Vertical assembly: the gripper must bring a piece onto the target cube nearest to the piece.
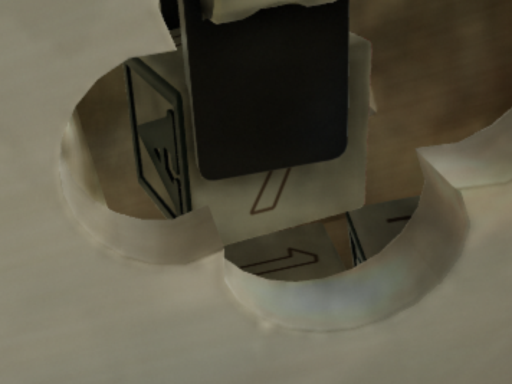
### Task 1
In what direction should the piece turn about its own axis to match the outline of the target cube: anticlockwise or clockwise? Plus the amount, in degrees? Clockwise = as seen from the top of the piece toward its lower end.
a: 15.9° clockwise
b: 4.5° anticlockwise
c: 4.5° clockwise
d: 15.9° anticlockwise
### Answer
a

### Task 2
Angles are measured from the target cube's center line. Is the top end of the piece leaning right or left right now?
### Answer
Right

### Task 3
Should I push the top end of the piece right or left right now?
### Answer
Left

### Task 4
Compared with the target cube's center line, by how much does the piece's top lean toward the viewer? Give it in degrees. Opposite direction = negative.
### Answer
+1.3

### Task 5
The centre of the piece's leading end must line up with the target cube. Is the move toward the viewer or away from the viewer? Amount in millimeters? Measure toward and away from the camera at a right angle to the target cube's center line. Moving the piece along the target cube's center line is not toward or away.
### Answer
toward, 0.2 mm

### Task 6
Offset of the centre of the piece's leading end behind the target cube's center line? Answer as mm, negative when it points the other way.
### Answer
+0.2
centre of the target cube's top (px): [261, 274]
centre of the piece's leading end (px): [241, 195]
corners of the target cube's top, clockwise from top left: [177, 251], [322, 218], [367, 304], [192, 337]
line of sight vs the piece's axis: 59.5°

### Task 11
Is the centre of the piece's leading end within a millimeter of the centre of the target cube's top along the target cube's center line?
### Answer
no
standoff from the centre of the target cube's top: 18.6 mm
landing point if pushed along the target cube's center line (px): [259, 274]
